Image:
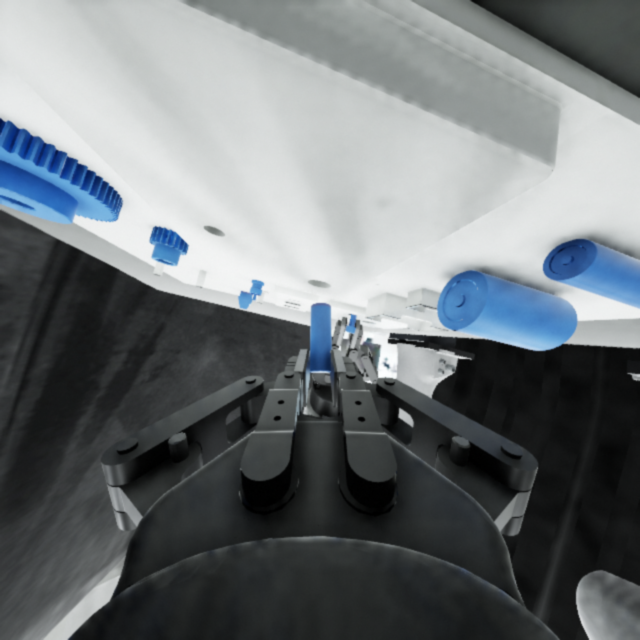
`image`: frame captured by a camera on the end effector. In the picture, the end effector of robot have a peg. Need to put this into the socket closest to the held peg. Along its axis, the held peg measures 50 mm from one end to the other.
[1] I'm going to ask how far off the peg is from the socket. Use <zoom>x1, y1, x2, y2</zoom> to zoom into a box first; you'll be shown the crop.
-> <zoom>260, 250, 400, 390</zoom>
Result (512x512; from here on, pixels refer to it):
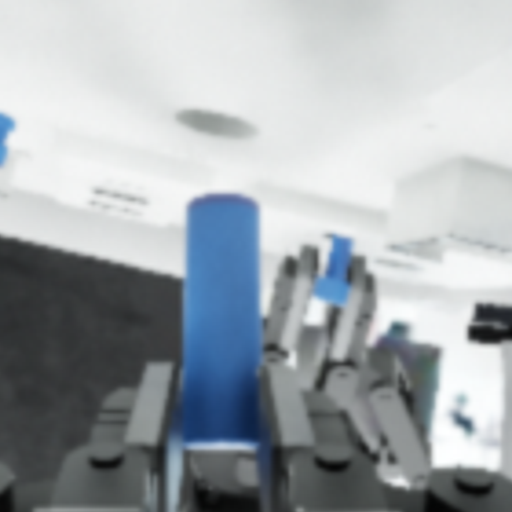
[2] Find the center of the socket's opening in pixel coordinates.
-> (217, 125)
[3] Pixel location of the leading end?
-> (222, 205)
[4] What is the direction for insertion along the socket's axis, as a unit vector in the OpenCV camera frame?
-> [0.20, -0.97, 0.10]
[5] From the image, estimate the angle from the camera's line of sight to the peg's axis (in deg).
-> 69°
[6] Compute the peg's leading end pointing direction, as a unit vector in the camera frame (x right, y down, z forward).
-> [0.00, -0.95, 0.30]
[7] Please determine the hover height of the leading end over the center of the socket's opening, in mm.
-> 12.1 mm
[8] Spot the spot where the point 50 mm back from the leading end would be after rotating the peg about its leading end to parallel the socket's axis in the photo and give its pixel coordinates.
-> (174, 439)
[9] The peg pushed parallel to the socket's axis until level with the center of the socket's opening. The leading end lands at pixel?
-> (233, 151)
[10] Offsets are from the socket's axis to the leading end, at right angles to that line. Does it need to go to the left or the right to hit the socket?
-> left
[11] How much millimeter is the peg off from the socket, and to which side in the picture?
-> 4.4 mm to the right
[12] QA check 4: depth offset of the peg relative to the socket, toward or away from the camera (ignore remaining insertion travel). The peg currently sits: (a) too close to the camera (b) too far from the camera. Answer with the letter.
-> b
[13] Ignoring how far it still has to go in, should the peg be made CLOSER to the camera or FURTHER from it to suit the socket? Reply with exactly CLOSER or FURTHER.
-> CLOSER
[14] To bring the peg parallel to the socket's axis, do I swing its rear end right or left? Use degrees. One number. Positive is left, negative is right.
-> 11
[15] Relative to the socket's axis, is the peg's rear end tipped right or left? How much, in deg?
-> Right, 11°
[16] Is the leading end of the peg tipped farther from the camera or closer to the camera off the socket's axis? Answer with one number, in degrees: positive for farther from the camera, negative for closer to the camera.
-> 12
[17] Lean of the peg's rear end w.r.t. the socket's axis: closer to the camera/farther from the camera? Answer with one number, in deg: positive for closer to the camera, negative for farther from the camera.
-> 12
